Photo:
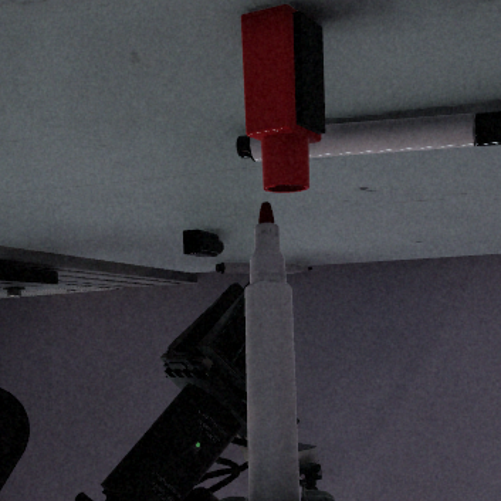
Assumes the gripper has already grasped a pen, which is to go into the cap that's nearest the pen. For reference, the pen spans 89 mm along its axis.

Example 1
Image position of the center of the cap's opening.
(286, 188)
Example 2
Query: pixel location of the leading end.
(265, 203)
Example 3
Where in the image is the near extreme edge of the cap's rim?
(286, 185)
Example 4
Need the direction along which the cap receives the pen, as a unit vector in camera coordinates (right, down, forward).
[-0.04, -1.00, -0.02]
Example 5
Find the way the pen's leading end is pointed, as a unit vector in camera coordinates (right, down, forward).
[-0.05, -0.96, 0.27]
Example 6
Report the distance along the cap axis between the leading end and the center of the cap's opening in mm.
2.4 mm
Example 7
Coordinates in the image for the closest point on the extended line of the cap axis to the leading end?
(286, 201)
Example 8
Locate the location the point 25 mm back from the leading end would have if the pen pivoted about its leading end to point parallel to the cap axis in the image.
(270, 328)
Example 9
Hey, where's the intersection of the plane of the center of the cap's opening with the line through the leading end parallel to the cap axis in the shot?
(265, 190)
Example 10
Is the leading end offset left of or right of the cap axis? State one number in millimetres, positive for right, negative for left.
-4.2
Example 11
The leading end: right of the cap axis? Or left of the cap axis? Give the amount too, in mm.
4.2 mm left
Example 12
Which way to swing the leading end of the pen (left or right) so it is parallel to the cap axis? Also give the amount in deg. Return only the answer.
0°
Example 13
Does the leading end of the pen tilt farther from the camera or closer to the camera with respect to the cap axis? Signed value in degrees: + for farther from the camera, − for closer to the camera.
17
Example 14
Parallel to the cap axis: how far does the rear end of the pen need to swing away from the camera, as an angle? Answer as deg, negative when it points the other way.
17
